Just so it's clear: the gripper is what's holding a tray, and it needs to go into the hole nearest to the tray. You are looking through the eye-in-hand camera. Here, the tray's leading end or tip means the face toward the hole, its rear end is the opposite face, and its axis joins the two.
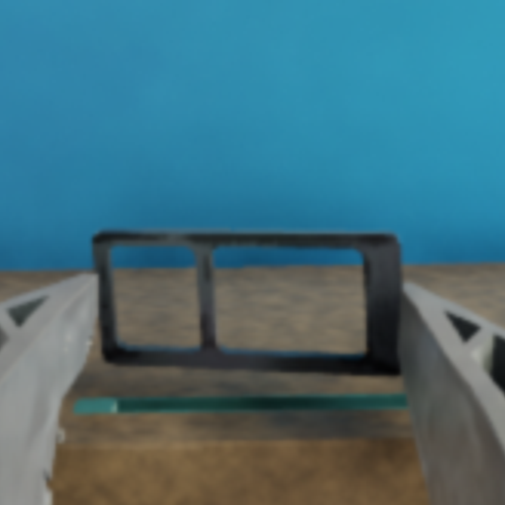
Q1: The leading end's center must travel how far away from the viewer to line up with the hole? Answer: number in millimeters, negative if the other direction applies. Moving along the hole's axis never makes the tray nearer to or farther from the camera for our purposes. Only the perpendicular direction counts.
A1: 0

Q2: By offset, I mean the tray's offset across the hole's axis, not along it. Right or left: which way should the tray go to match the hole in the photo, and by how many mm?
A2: Right, 2 mm

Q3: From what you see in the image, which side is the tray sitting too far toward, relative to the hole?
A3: The left

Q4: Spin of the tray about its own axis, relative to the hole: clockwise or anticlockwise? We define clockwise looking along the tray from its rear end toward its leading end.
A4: Clockwise

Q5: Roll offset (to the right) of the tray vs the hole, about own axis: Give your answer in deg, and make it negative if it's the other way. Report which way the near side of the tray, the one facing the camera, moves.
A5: -8

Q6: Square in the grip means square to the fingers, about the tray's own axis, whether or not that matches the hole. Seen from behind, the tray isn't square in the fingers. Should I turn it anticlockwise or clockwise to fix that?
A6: anticlockwise

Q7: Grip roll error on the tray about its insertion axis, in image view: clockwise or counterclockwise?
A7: clockwise
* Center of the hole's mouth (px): (273, 403)
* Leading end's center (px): (251, 368)
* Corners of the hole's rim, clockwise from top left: (115, 399), (430, 394), (434, 406), (112, 411)
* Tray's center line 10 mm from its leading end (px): (250, 271)
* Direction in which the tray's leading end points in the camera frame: [0.01, 0.99, 0.12]
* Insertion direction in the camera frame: [0.02, 0.99, 0.14]
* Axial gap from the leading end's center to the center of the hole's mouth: 4 mm
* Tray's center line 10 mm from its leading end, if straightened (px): (250, 272)
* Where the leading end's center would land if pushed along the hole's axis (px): (252, 405)
